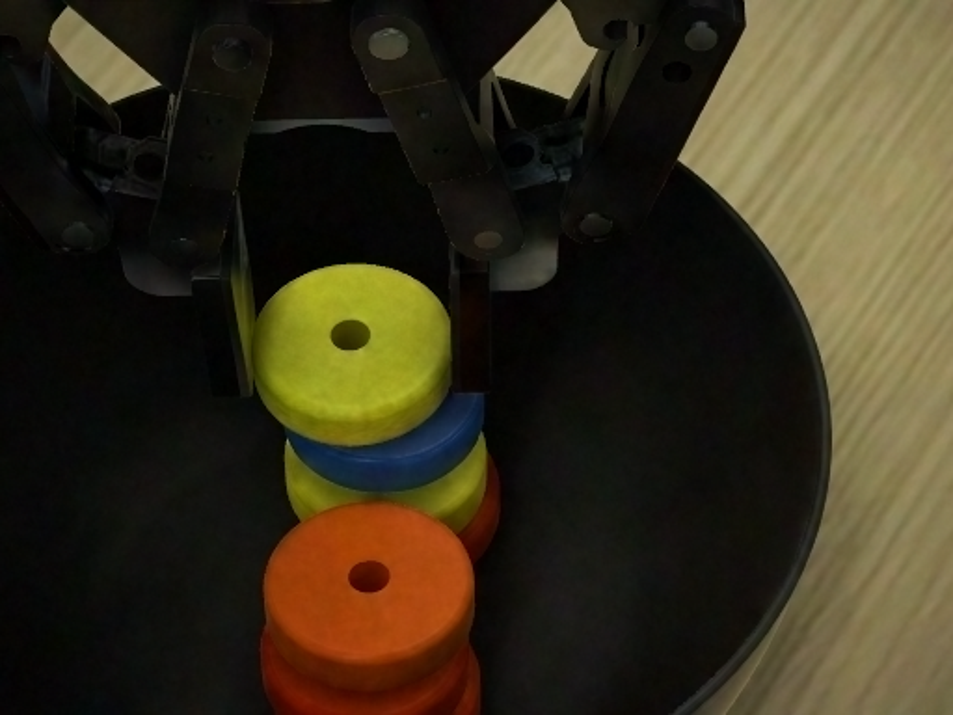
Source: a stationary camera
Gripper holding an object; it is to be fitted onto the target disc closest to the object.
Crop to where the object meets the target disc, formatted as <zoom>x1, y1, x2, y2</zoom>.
<zoom>0, 110, 510, 620</zoom>
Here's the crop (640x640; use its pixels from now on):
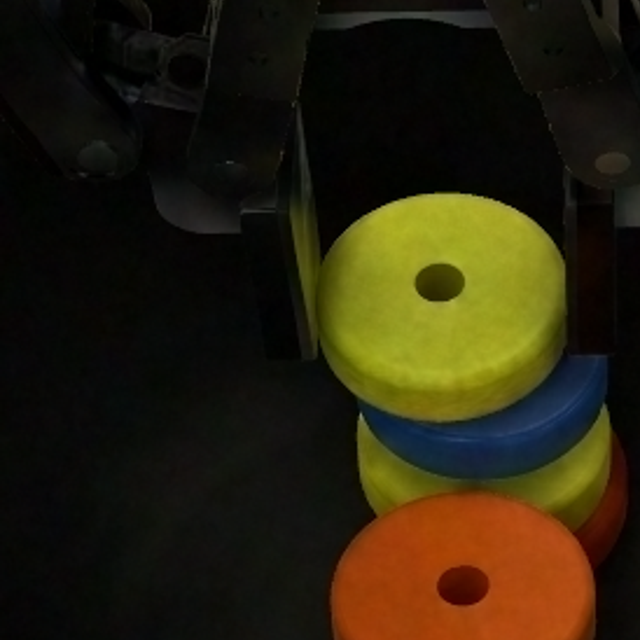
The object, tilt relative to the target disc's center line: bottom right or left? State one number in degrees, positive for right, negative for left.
1.8
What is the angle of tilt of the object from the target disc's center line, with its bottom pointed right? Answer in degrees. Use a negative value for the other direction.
1.8
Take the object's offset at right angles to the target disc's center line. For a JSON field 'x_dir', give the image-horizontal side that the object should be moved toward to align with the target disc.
right
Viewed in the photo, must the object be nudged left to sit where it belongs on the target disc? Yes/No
No
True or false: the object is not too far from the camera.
False
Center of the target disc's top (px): (480, 341)
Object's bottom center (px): (445, 327)
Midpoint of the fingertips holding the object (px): (444, 321)
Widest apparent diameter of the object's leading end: 250 px
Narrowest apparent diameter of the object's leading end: 193 px
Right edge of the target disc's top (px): (607, 336)
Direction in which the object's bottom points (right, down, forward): [0.03, 0.63, 0.78]
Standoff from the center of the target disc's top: 1 mm
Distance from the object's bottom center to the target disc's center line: 5 mm
